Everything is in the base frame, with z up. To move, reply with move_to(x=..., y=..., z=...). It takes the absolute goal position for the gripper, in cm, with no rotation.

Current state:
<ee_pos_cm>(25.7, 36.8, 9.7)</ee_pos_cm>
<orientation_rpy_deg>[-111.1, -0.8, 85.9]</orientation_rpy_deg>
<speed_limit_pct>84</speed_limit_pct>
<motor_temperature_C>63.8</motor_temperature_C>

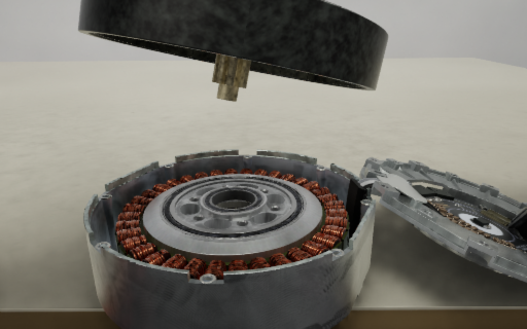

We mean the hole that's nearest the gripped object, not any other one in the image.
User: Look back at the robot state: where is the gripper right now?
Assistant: (25.7, 36.8, 9.7)
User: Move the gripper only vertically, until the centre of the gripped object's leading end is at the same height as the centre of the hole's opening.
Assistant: move_to(x=25.7, y=36.8, z=6.2)
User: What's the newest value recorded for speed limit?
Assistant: 84%
